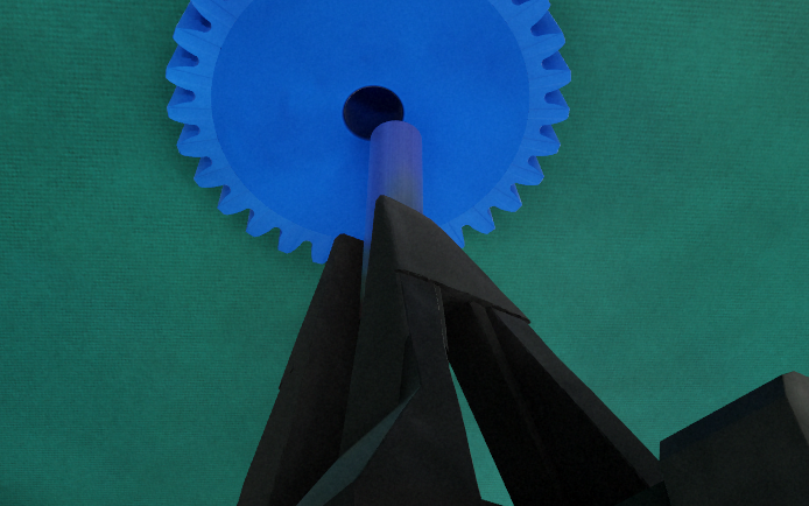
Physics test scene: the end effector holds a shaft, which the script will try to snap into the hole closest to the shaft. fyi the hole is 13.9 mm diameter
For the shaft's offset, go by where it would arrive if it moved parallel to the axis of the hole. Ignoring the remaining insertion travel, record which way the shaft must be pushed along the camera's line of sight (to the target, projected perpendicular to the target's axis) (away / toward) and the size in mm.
Toward, 2.5 mm

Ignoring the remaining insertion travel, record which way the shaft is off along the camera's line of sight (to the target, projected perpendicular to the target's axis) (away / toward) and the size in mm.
Away, 2.5 mm

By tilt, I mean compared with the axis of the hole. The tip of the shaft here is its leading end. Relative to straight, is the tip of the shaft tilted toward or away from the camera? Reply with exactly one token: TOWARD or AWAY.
TOWARD

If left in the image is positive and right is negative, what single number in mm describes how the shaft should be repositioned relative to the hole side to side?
+4.9 mm

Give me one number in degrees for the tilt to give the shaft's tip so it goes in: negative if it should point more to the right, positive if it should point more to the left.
+4°

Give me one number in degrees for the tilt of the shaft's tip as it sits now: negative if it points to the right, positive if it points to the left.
-4°
